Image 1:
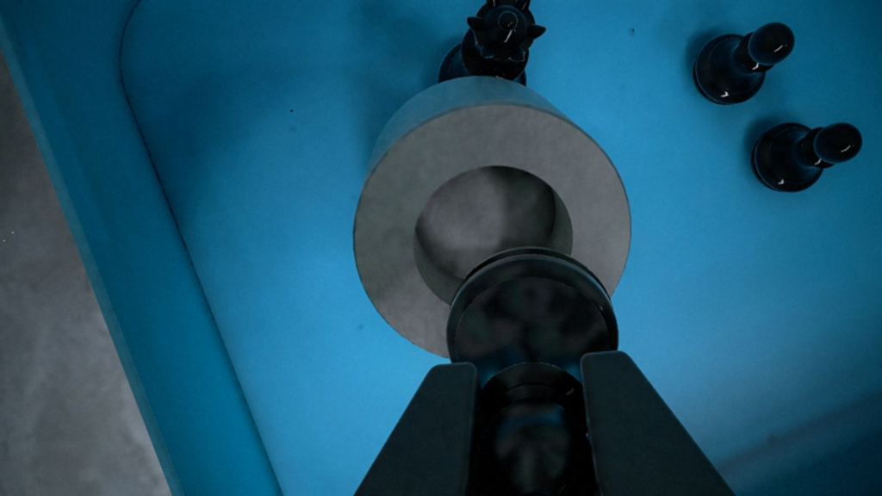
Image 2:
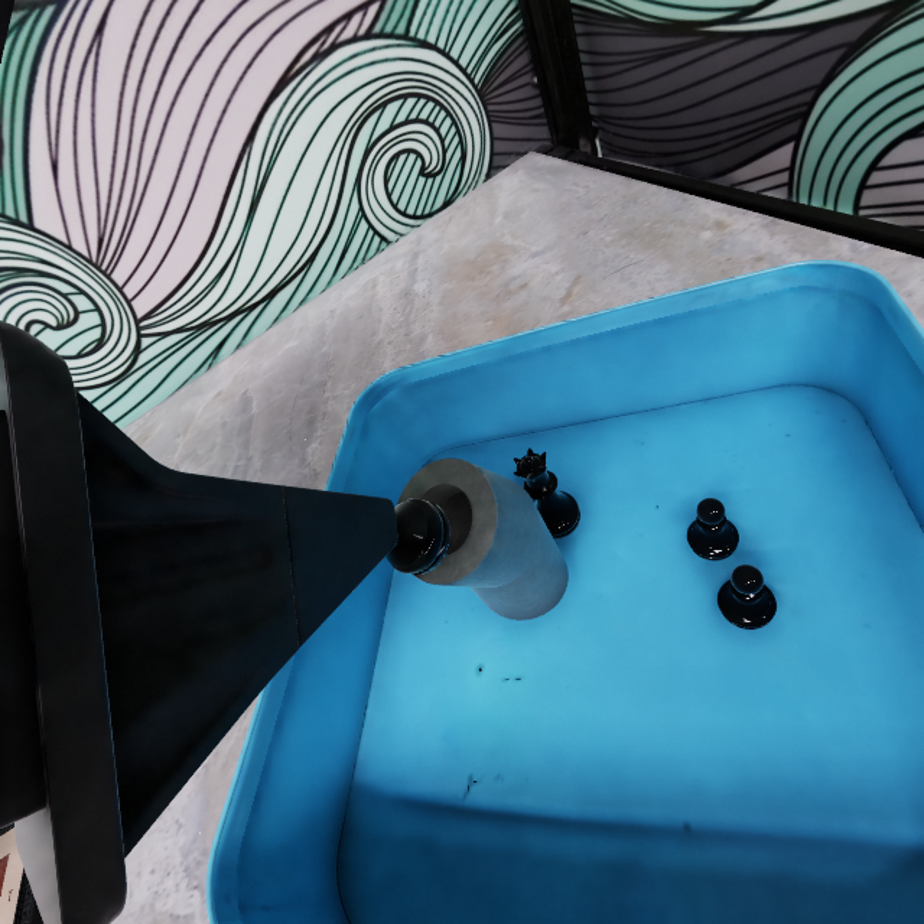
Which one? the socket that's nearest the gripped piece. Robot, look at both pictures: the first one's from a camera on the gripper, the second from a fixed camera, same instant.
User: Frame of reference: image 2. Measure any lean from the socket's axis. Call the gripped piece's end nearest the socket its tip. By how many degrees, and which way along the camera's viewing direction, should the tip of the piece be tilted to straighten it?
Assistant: 8° away from the camera
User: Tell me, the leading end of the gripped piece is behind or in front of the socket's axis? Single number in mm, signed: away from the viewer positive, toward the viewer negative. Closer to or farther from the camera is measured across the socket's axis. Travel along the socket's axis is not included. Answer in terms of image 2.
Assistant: -3.4
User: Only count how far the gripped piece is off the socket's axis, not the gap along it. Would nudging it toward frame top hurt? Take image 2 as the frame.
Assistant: No
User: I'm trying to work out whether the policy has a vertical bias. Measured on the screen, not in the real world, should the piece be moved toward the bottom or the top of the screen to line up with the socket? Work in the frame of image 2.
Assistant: Top
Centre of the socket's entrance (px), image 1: (493, 243)
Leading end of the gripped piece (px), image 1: (530, 319)
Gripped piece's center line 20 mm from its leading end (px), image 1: (533, 413)
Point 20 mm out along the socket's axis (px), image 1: (513, 310)
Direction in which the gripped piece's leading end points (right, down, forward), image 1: [0.11, -0.34, 0.93]
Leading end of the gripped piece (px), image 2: (424, 537)
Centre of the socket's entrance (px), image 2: (441, 519)
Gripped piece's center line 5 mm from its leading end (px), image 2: (410, 535)
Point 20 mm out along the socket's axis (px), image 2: (396, 509)
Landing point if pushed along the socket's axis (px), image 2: (446, 541)
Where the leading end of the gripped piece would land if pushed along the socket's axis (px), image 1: (517, 283)
